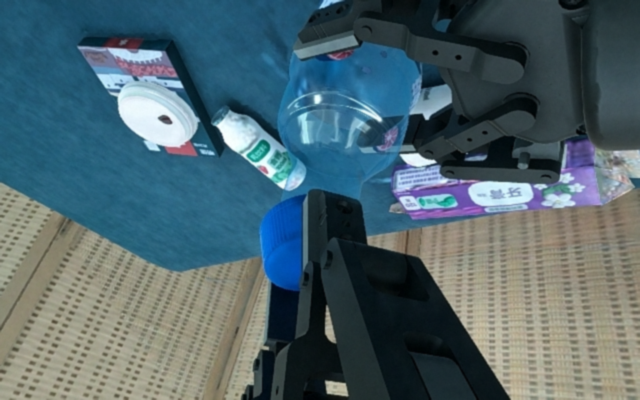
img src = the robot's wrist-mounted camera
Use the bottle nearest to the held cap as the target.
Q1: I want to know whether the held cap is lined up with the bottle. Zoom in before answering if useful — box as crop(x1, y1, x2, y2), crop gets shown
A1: crop(210, 150, 370, 310)
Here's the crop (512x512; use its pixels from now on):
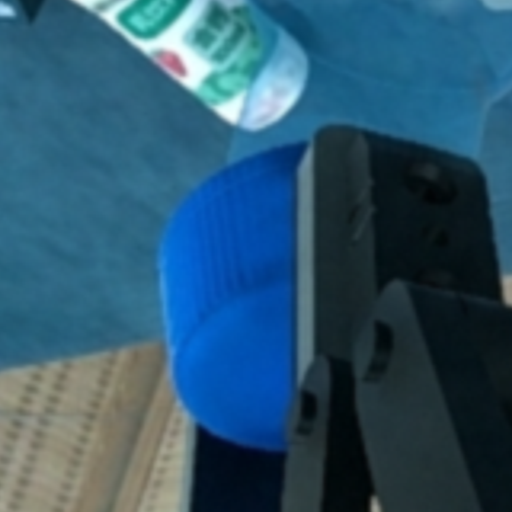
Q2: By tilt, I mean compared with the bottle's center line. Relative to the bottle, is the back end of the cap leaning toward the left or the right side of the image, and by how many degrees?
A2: Toward the right side, 21 degrees
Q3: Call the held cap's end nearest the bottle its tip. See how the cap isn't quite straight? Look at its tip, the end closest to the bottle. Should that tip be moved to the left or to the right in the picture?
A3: Right
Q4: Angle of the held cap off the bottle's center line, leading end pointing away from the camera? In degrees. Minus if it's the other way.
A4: 15
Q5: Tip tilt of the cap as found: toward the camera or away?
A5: As found, the tip is tilted 15° away from the camera.
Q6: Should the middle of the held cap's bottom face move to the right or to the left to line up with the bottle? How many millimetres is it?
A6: right, 2.4 mm
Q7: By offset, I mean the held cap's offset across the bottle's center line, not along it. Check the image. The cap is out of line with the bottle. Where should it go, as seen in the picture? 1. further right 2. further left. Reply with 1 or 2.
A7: 1
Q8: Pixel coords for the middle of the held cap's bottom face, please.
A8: x=310, y=246
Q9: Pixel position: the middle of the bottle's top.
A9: x=344, y=188
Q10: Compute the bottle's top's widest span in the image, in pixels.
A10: 242 px
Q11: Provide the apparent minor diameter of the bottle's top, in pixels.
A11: 125 px
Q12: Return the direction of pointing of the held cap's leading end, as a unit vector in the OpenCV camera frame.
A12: [-0.17, -0.71, 0.68]
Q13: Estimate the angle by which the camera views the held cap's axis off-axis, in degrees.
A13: 50 degrees
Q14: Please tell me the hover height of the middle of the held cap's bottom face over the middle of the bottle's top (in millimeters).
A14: 10.0 mm
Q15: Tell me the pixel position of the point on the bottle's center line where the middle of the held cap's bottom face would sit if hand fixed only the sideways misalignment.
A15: x=327, y=249
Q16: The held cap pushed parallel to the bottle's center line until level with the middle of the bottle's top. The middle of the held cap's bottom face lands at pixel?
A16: x=327, y=185
